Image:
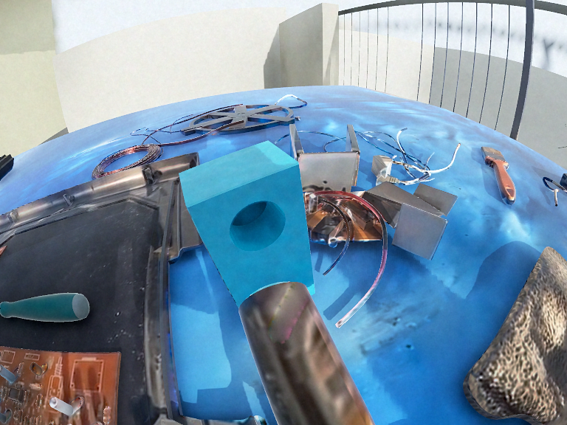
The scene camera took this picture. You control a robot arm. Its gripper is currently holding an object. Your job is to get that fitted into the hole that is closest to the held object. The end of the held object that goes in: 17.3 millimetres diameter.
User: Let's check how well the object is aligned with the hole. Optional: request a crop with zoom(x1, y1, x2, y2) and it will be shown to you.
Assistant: zoom(120, 145, 400, 425)
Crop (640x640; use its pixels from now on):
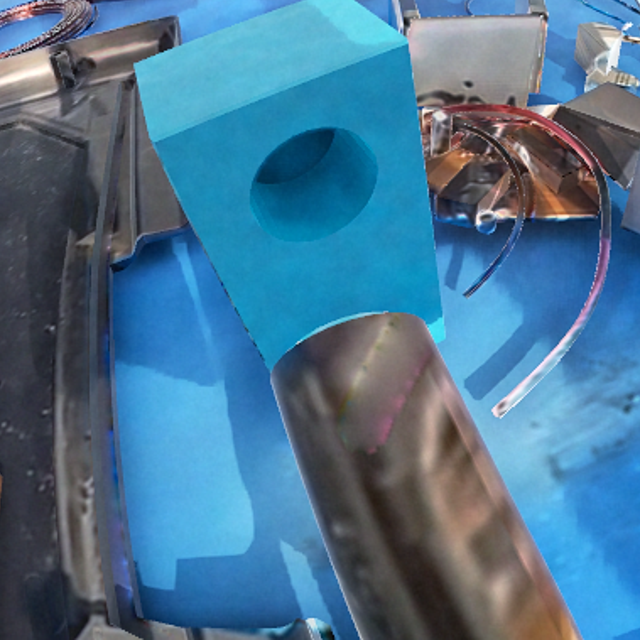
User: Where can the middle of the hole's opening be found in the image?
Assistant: (315, 188)
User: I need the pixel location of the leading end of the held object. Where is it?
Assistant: (345, 346)
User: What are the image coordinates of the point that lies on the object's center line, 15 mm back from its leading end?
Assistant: (398, 476)
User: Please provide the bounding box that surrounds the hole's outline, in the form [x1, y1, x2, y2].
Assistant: [249, 127, 377, 241]
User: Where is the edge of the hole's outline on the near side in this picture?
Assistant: (289, 138)
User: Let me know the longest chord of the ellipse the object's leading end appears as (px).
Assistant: 163
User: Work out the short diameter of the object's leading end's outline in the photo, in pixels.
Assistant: 68
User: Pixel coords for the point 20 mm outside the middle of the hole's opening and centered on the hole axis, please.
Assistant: (375, 278)
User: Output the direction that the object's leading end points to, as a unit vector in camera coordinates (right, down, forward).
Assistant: [-0.35, -0.67, 0.65]
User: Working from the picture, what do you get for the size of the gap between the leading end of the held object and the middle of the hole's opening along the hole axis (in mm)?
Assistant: 29.0
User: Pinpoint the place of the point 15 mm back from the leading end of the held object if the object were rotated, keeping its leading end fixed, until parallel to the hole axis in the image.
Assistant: (413, 461)
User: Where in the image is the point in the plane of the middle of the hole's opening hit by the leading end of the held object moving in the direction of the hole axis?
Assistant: (263, 193)
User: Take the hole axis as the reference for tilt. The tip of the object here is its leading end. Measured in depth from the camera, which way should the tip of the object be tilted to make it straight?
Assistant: Away from the camera
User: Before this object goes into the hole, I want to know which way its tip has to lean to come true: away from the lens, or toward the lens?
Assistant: Away from the lens
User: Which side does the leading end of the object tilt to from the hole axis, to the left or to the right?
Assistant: Right
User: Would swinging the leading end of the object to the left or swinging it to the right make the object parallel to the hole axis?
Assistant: Left
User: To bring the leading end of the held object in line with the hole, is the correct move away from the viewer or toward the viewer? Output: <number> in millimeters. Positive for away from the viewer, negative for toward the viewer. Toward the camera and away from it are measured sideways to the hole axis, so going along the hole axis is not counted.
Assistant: 4.0
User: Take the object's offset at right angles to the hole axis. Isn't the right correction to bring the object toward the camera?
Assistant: No
